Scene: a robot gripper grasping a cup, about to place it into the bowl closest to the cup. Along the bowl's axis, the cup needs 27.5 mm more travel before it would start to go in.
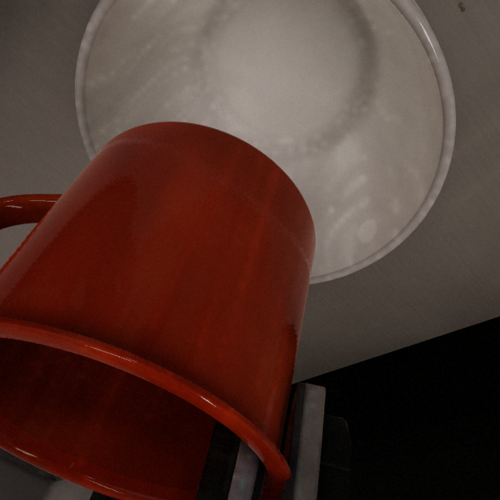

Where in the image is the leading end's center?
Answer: (200, 226)

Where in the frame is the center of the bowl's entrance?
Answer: (251, 158)

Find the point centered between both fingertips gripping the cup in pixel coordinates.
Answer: (287, 394)

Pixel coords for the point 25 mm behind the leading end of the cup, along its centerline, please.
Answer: (176, 279)

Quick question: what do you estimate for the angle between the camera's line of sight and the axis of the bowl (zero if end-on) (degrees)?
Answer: 34

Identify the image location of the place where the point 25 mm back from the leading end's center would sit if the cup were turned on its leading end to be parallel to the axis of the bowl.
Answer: (177, 278)

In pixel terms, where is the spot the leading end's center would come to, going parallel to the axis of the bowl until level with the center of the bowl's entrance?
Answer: (220, 179)

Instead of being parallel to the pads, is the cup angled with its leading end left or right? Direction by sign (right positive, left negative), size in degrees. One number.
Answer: 2

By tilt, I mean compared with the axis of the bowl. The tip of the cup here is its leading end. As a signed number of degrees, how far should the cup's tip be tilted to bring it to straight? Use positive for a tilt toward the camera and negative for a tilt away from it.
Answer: -2°

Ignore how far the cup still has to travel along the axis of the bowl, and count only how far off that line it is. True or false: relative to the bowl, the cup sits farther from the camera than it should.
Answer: True

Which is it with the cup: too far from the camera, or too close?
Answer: Too far from the camera, 14 mm.
